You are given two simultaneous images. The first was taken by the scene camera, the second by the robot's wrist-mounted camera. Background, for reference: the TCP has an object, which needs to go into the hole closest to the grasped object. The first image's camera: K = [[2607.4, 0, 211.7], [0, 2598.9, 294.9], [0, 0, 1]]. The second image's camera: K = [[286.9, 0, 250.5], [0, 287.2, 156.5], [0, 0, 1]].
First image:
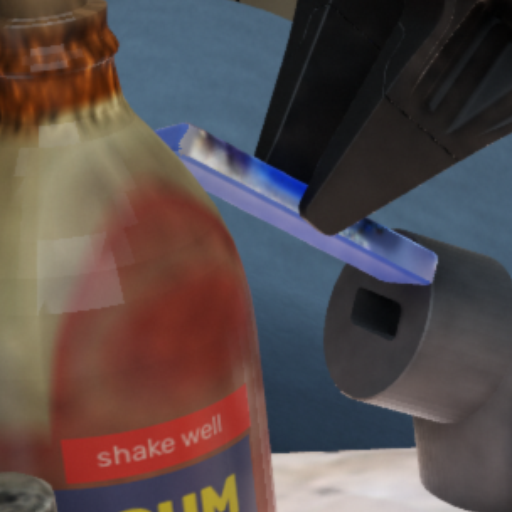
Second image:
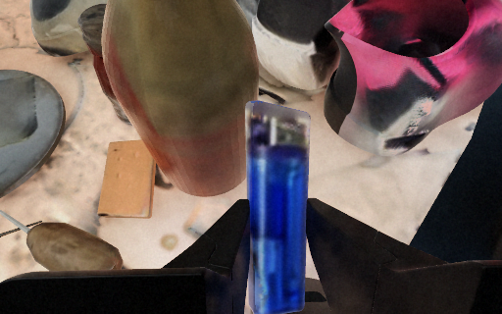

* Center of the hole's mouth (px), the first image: (375, 313)
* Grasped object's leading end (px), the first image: (413, 269)
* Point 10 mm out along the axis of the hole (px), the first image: (344, 304)
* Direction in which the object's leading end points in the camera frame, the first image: [0.76, 0.37, 0.53]
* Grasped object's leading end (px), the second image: (276, 309)
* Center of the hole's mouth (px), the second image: (299, 296)
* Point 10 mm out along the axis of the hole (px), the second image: (299, 274)
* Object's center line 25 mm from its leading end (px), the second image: (276, 250)
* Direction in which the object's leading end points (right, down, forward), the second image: [0.01, 0.99, 0.15]
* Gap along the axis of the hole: 2.1 mm
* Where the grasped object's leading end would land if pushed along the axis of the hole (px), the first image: (419, 271)
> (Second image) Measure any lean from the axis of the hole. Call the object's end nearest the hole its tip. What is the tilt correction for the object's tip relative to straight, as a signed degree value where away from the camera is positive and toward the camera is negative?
-8.6°
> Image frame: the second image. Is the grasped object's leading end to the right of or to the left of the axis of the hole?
Left
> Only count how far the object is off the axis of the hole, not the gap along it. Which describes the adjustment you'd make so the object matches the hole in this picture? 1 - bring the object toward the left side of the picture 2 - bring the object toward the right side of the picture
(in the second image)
2
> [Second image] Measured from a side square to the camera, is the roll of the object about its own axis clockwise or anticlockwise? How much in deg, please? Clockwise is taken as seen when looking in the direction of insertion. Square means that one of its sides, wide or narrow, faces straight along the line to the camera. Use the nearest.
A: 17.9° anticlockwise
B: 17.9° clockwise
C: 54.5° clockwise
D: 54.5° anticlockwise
A
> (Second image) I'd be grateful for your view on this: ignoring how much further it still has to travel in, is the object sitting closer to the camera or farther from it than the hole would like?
closer
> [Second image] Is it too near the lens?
Yes
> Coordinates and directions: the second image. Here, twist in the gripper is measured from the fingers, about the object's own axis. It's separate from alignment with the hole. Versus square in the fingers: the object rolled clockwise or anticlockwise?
Anticlockwise
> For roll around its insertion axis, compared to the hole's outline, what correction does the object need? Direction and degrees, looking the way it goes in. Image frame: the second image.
Clockwise 11.1°
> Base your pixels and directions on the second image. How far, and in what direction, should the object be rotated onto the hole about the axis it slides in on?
11.1 degrees clockwise
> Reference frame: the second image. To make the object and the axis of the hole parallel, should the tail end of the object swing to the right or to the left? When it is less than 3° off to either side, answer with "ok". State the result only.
ok
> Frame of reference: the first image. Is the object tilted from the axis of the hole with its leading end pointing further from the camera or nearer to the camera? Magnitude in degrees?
Further, 0.9°
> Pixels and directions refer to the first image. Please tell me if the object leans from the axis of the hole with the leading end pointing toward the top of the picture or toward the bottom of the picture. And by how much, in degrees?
Down, 8.6°
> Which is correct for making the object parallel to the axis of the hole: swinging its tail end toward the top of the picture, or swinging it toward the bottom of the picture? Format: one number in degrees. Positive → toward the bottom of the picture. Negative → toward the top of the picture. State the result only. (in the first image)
8.6
